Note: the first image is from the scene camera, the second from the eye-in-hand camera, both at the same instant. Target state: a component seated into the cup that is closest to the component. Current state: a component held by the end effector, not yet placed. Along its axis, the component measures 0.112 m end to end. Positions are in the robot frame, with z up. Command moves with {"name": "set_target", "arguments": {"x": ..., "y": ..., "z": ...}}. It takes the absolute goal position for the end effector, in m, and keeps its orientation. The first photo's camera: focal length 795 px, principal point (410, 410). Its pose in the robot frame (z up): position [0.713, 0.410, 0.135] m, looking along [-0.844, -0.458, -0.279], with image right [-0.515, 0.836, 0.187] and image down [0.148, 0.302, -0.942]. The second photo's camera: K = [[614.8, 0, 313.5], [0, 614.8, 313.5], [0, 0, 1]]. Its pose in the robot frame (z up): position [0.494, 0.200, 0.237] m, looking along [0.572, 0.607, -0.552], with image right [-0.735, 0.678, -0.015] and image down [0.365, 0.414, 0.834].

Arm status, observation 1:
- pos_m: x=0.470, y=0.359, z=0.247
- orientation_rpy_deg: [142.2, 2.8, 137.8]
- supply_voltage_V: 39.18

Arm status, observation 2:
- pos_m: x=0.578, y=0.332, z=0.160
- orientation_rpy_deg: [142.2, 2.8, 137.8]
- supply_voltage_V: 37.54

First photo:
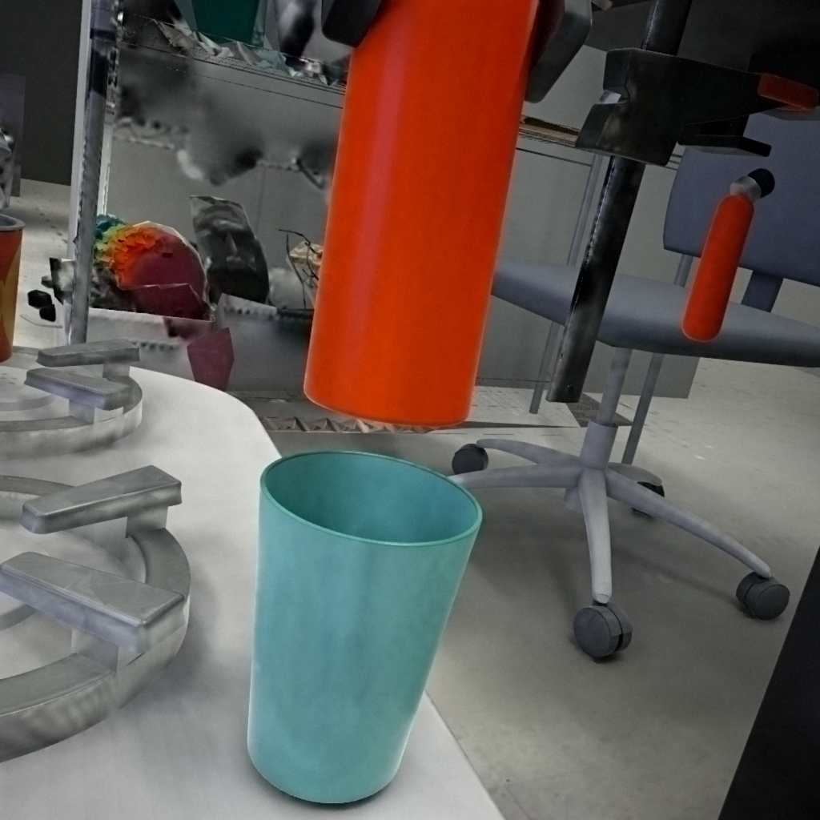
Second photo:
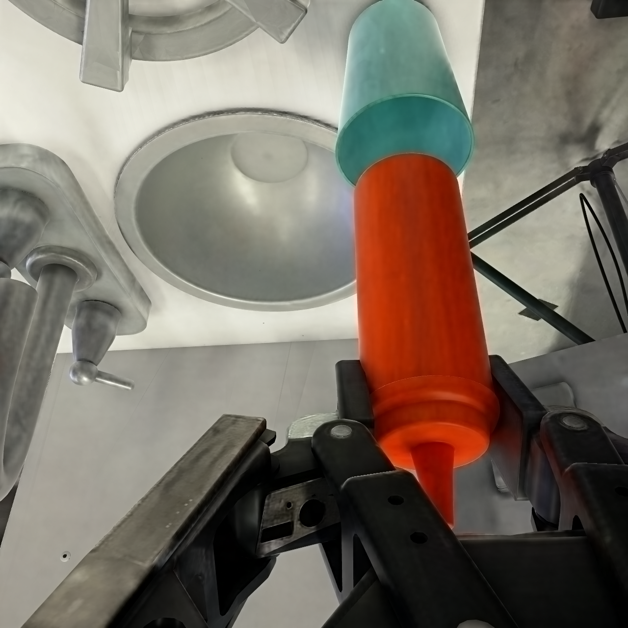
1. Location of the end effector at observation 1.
x=0.470, y=0.359, z=0.247

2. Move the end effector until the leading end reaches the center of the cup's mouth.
{"name": "set_target", "arguments": {"x": 0.577, "y": 0.332, "z": 0.140}}

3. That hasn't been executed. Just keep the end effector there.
{"name": "set_target", "arguments": {"x": 0.578, "y": 0.332, "z": 0.160}}
